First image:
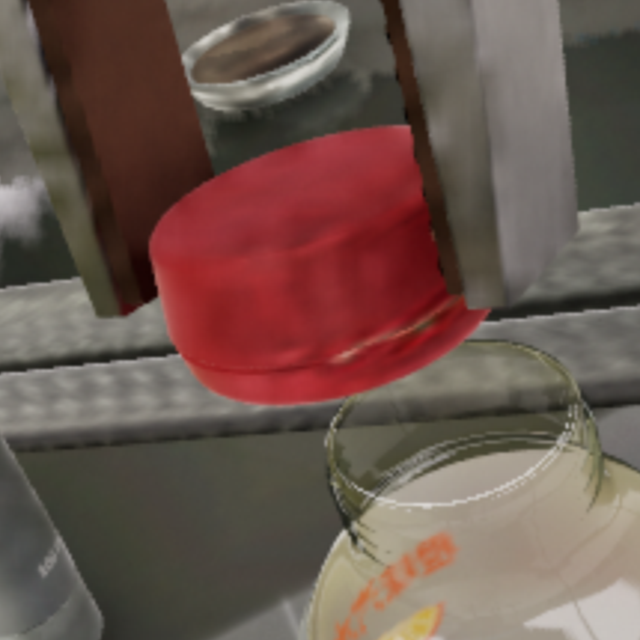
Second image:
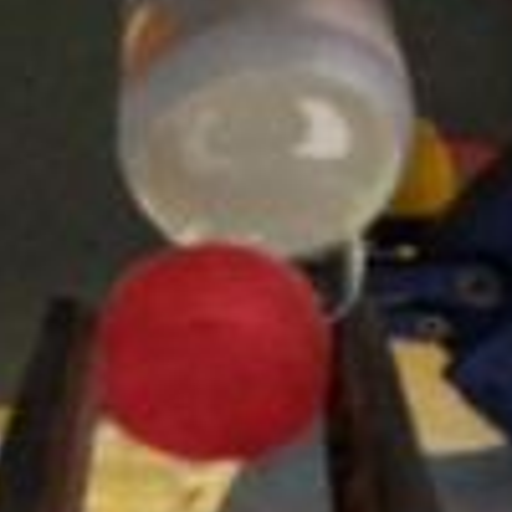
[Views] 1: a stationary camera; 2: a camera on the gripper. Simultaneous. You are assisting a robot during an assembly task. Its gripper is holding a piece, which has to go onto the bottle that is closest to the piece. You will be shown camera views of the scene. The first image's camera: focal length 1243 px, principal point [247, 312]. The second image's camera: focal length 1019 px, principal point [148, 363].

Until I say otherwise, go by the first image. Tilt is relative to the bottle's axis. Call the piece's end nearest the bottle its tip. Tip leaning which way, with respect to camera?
Toward the camera.
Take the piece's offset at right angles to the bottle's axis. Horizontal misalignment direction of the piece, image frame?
left
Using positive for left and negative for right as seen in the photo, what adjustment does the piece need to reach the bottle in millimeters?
-8 mm
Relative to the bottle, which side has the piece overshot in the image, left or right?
Left
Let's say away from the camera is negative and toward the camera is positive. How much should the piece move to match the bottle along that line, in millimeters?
+10 mm
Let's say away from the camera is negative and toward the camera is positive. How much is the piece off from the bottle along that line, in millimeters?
-10 mm
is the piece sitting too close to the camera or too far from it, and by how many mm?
too far from the camera, 10 mm
